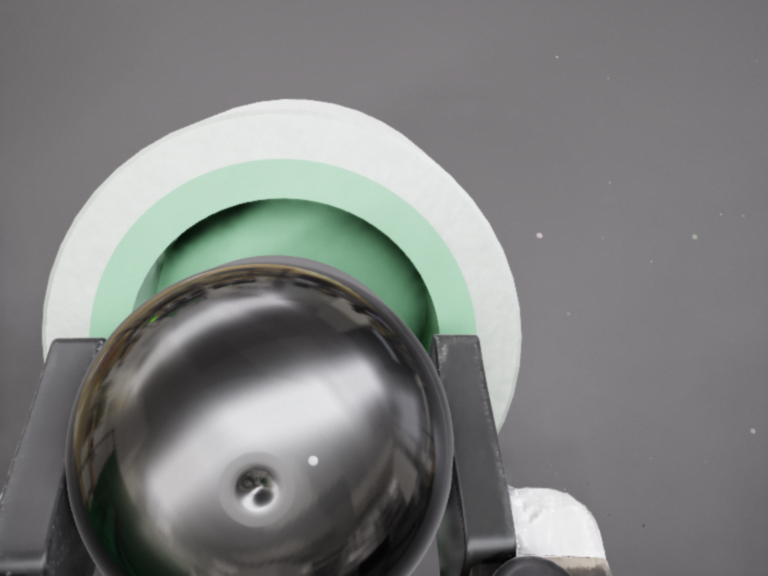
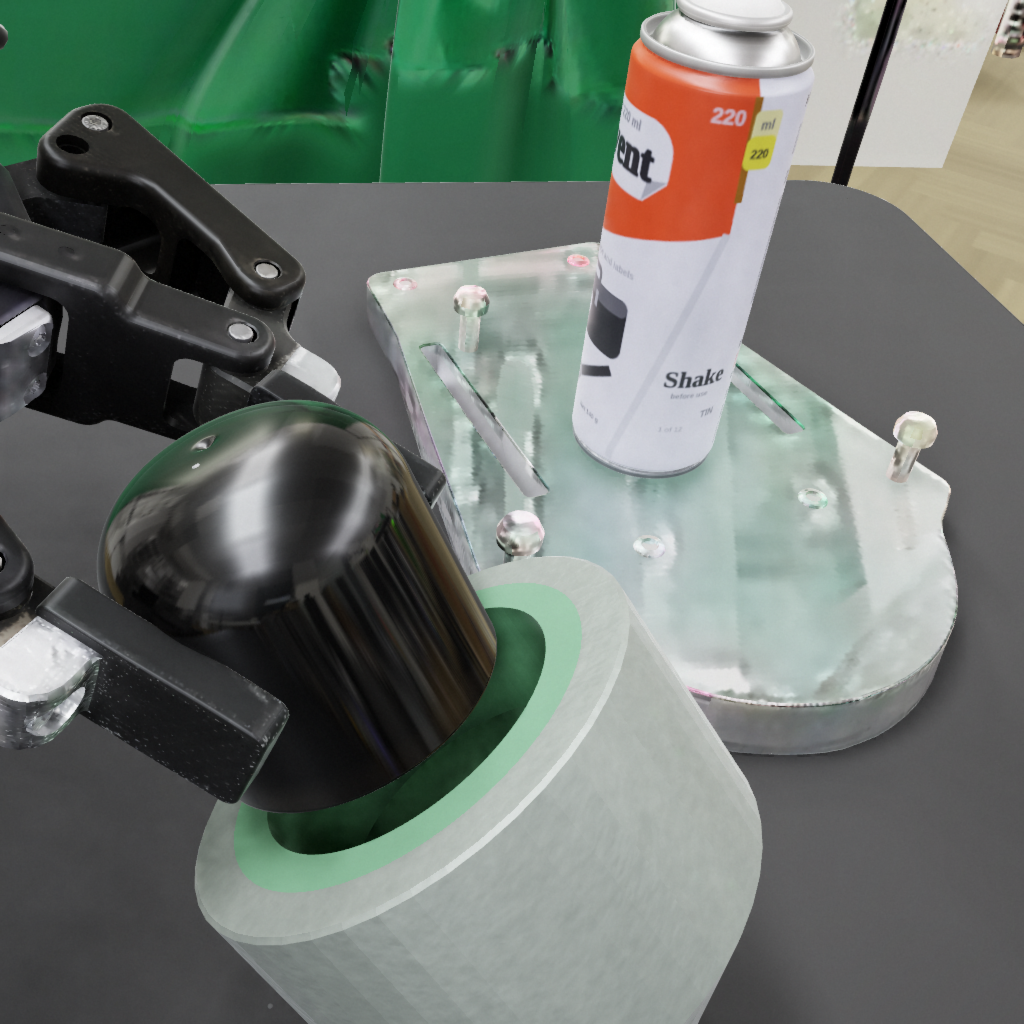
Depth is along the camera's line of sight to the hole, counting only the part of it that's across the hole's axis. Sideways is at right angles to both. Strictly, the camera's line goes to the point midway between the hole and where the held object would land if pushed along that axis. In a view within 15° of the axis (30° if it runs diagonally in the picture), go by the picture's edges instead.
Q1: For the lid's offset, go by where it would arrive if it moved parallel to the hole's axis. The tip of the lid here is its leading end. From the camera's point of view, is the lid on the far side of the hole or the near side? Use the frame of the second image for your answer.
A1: The far side

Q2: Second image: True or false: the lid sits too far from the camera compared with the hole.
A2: True

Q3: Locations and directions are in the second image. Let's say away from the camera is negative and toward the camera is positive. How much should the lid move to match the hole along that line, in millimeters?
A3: +7 mm

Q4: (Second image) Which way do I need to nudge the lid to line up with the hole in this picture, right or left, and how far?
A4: Right, 3 mm

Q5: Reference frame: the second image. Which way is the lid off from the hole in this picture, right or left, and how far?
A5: Left, 3 mm

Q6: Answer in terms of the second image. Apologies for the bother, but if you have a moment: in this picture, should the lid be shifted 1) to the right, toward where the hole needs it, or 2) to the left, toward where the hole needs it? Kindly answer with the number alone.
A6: 1

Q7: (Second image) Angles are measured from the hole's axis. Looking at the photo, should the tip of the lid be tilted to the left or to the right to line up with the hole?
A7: To the right.

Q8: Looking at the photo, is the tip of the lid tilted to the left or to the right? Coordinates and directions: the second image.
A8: To the left.

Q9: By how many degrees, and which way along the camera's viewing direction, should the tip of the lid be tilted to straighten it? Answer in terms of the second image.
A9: 10° toward the camera

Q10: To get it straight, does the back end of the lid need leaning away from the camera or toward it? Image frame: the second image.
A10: Away from the camera

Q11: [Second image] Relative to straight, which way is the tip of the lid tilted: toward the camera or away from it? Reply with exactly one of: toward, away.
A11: away
